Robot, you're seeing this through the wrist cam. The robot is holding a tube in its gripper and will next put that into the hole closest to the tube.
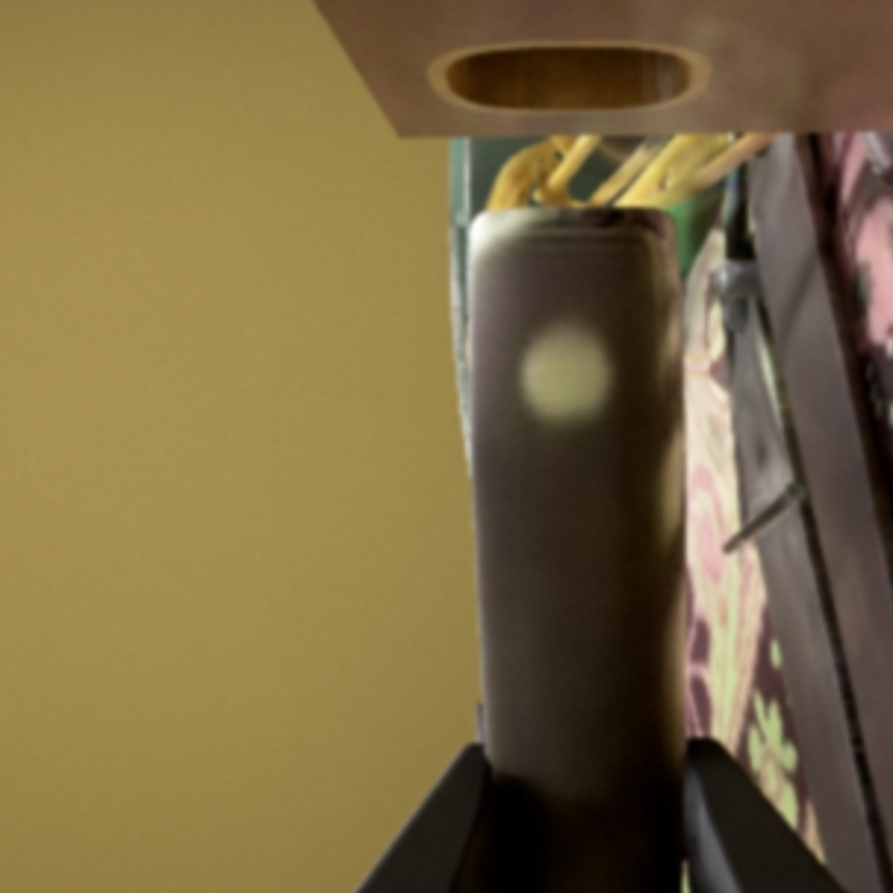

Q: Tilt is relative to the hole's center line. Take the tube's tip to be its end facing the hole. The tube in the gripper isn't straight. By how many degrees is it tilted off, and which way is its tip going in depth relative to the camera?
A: 7°, tip toward the camera

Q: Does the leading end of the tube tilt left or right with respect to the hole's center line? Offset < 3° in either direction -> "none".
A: none

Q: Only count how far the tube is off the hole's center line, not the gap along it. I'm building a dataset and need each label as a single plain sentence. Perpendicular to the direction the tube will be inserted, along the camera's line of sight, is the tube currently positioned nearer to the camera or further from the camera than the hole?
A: It is positioned further from the camera.

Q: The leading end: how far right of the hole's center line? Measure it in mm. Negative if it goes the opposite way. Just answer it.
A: 0.1

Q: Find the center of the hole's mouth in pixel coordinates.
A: (570, 81)

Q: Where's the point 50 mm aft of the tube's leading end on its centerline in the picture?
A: (585, 750)

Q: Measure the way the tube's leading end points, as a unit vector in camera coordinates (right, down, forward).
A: [-0.02, -1.00, -0.08]

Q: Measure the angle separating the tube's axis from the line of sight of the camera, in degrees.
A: 86°

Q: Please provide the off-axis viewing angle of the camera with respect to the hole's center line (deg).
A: 73°

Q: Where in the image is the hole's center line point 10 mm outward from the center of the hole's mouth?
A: (571, 200)

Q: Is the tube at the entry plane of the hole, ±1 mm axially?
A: no

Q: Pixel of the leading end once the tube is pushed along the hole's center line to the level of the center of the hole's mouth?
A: (571, 108)
